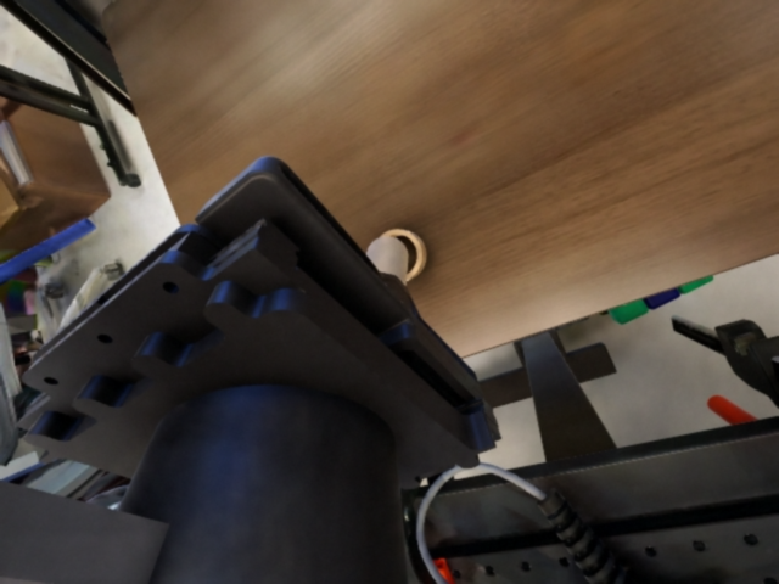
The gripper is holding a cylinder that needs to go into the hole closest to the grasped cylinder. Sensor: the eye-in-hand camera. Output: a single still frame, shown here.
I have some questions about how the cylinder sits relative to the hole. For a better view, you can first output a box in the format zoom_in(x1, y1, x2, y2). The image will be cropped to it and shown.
zoom_in(330, 180, 460, 310)
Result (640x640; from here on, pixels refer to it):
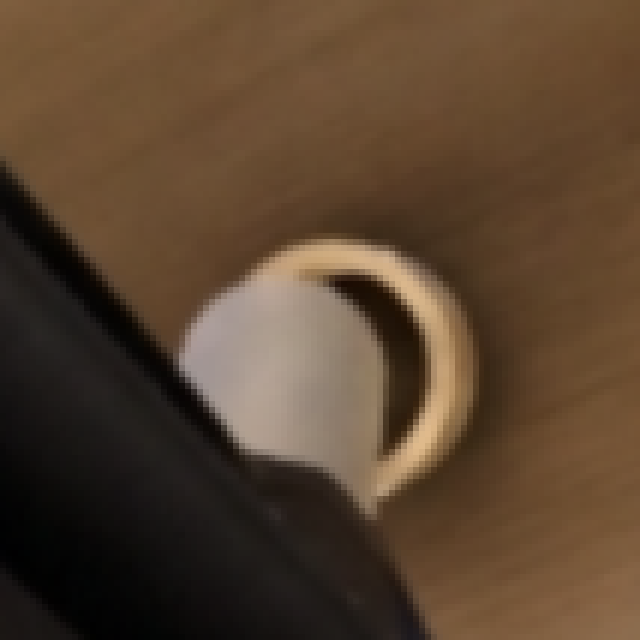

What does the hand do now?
Swing the cylinder's tail end 22° toward the top of the picture and 15° away from the viewer, pivoting on its leading end. Then slide it straight in.

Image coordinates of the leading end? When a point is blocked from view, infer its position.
(284, 372)

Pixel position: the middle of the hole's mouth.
(328, 372)

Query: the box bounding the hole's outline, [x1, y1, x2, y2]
[231, 267, 428, 476]

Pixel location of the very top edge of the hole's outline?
(329, 266)

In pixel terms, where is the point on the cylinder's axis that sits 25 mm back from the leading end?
(269, 443)

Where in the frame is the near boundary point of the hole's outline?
(430, 374)

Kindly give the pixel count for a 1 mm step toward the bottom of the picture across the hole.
6.4

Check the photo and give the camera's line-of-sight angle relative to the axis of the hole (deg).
18°

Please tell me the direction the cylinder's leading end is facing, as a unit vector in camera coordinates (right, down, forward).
[0.07, -0.47, 0.88]

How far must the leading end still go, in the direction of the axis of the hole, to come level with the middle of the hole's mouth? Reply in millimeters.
Hard to tell from this far: probably 8 to 36 mm. A closer look would help.

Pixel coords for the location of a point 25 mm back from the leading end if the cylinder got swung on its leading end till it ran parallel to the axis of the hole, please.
(221, 371)

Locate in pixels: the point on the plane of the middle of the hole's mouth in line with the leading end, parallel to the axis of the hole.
(328, 372)
